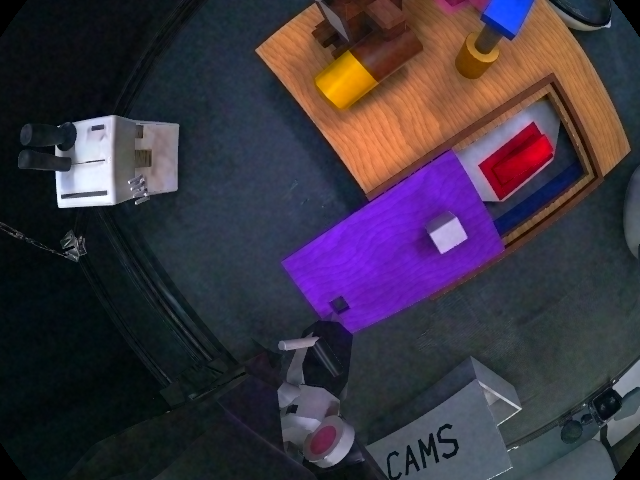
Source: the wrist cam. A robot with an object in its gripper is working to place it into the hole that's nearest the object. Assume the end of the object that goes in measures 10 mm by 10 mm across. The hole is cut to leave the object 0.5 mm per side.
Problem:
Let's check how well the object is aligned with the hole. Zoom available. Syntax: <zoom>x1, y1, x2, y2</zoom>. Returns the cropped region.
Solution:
<zoom>280, 270, 390, 380</zoom>
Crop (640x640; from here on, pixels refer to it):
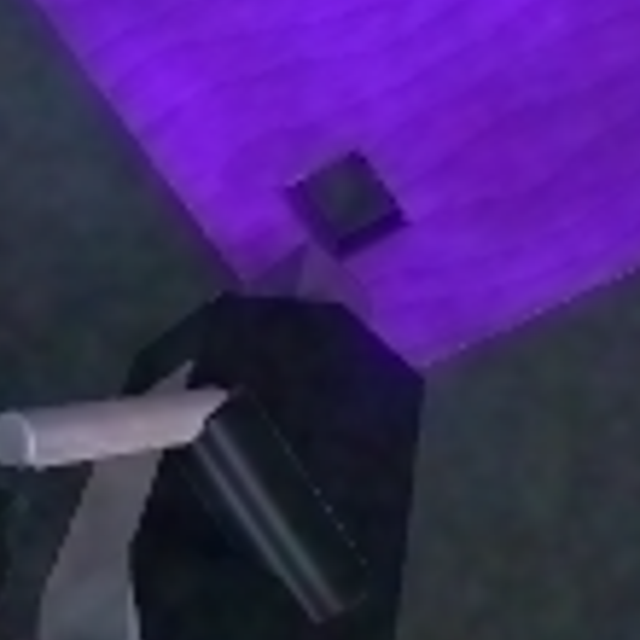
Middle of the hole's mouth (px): (343, 207)
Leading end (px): (311, 275)
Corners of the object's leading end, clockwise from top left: (257, 271), (312, 229), (366, 279), (310, 320)
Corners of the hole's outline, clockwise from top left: (278, 189), (356, 149), (409, 224), (331, 262)
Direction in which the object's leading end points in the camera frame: [0.17, -0.26, 0.95]
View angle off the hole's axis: 31.8°
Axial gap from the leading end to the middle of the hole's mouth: 25.8 mm
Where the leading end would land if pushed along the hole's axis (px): (360, 163)

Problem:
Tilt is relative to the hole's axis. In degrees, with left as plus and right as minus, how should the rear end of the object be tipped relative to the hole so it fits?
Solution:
+5.7°

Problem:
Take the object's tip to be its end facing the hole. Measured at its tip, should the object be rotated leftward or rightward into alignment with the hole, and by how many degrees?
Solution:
Rightward, 5.7°

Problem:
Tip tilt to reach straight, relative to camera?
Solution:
2.1° toward the camera.

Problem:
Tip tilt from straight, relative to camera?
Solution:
2.1° away from the camera.

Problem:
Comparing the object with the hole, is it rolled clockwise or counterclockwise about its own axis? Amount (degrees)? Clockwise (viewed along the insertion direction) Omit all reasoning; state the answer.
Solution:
9.1° counterclockwise

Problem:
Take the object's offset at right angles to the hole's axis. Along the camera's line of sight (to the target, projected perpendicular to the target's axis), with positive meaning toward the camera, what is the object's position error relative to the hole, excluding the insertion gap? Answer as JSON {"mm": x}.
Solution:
{"mm": 6.6}

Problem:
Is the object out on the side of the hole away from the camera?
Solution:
No
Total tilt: 6.1°
